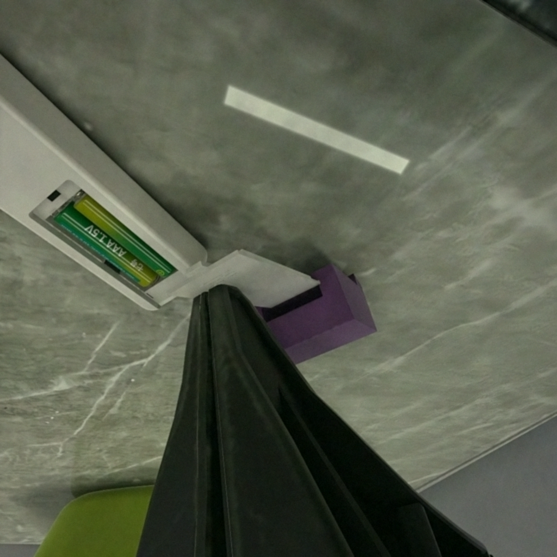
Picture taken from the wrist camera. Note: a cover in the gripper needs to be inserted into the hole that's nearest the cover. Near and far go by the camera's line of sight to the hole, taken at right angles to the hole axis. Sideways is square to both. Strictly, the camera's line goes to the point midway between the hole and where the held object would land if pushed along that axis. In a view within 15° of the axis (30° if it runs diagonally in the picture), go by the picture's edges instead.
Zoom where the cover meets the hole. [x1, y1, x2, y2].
[130, 180, 390, 440]
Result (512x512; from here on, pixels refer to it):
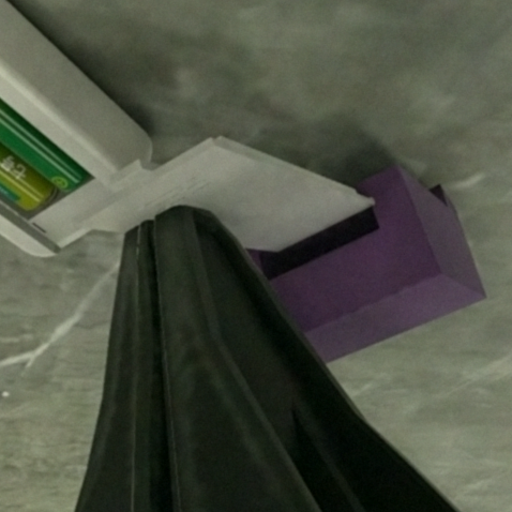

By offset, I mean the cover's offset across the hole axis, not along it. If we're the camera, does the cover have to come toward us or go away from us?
away from us

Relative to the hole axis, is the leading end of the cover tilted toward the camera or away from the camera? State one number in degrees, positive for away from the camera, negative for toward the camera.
6

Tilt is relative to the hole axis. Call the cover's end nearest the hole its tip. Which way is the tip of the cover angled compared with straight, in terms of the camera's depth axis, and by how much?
Away from the camera, 6°

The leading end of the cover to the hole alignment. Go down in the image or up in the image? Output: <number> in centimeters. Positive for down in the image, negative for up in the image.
0.4

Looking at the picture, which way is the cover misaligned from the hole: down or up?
Up

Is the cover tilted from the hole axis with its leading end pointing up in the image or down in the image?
up

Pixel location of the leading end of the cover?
(325, 225)

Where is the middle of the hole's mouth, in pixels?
(316, 241)

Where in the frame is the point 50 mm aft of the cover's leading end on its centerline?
(189, 193)

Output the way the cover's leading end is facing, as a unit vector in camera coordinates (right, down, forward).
[0.43, 0.13, 0.89]

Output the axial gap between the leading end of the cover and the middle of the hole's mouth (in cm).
0.2 cm

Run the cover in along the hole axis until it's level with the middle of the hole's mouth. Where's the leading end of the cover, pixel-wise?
(329, 227)

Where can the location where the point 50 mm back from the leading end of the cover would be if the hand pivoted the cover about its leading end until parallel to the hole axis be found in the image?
(176, 151)
